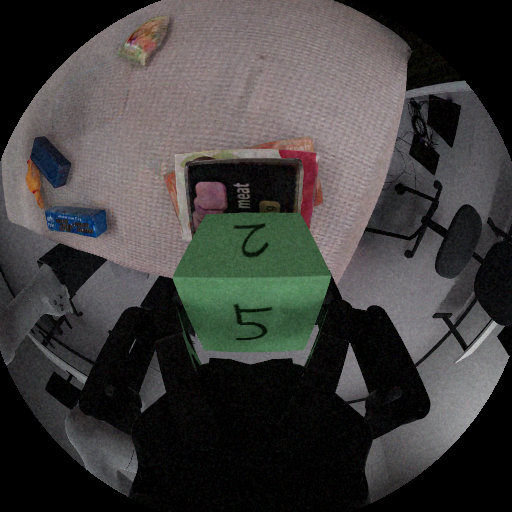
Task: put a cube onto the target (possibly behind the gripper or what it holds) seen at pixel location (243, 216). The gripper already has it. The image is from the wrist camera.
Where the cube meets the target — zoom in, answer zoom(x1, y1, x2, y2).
zoom(130, 80, 360, 310)
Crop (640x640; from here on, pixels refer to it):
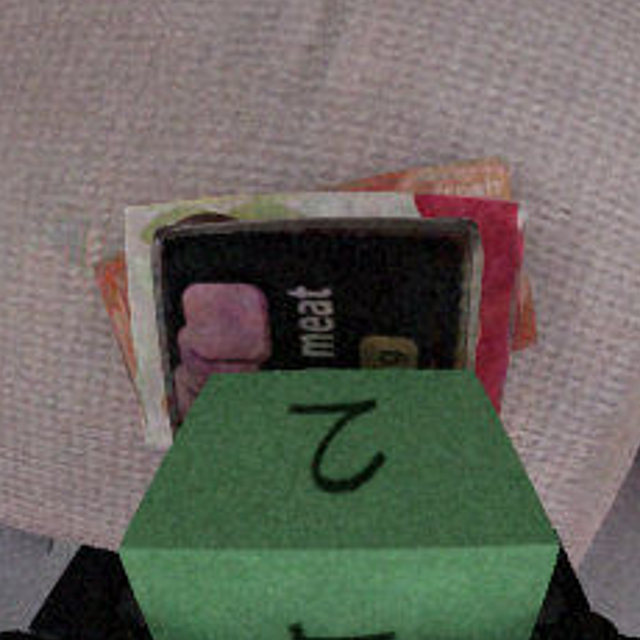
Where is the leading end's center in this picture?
(344, 479)
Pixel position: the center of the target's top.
(314, 379)
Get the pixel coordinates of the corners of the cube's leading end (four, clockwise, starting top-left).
(210, 372), (474, 368), (450, 564), (243, 566)
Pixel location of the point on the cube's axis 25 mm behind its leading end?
(343, 535)
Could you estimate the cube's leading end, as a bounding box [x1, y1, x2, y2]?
[210, 368, 474, 566]
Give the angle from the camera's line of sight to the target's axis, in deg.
19
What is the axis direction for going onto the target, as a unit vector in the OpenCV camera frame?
[0.01, -0.51, 0.86]
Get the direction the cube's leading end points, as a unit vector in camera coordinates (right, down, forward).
[0.00, -0.58, 0.82]
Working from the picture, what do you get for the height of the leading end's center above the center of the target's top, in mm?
6.3
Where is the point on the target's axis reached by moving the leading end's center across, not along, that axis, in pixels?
(313, 386)
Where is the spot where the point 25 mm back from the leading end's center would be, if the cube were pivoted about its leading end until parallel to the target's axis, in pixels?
(342, 528)
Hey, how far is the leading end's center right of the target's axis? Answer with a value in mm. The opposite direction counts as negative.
11.6
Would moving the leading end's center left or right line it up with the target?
Left
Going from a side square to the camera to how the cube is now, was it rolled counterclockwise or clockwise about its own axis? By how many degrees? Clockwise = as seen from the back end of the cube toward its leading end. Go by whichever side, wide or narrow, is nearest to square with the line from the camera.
2° counterclockwise
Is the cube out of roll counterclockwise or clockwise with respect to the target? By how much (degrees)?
1° counterclockwise
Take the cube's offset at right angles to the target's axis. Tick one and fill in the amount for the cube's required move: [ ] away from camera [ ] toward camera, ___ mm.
Toward camera, 27.2 mm
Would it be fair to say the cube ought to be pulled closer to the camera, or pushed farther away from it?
pulled
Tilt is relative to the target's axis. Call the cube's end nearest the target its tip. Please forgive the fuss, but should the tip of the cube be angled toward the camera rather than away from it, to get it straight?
No
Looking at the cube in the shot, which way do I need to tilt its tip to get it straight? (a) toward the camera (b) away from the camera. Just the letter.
b
